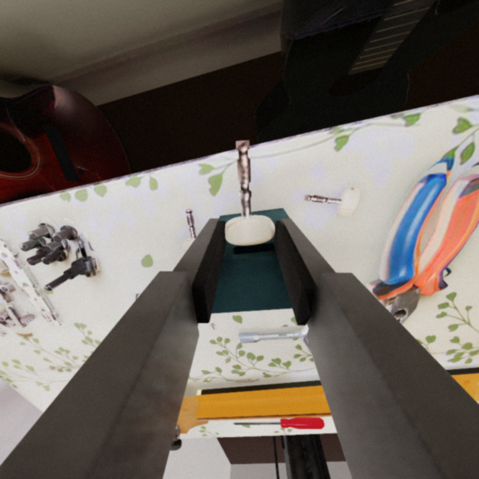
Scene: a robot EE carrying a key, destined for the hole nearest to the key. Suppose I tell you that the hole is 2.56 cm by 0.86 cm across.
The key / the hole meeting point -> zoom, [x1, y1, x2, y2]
[150, 140, 310, 300]
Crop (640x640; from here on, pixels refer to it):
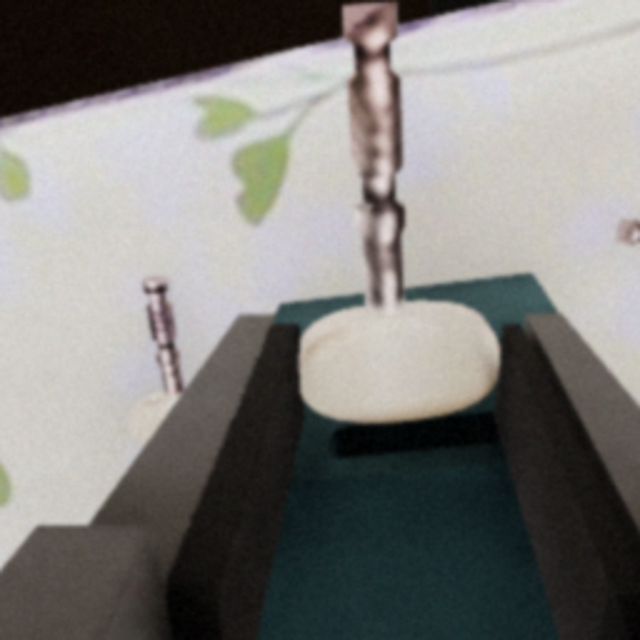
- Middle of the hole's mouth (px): (432, 432)
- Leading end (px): (401, 412)
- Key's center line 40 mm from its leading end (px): (381, 49)
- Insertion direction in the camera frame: [0.14, 0.91, 0.39]
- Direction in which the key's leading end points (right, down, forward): [0.08, 0.88, 0.47]
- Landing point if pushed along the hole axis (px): (403, 433)
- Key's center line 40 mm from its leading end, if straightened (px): (353, 52)
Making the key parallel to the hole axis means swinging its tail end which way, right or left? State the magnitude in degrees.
Left, 3.9°
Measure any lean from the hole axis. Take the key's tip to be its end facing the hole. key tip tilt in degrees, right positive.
-3.9
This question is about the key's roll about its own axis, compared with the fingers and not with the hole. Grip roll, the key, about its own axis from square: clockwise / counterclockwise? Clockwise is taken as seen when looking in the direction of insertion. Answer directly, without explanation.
Counterclockwise
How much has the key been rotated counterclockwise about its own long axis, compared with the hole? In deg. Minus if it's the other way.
7.1
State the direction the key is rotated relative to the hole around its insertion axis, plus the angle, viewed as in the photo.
counterclockwise, 7.1°
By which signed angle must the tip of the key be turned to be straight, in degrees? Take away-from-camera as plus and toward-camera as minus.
-5.1°
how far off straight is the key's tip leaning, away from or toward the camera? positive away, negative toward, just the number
+5.1°
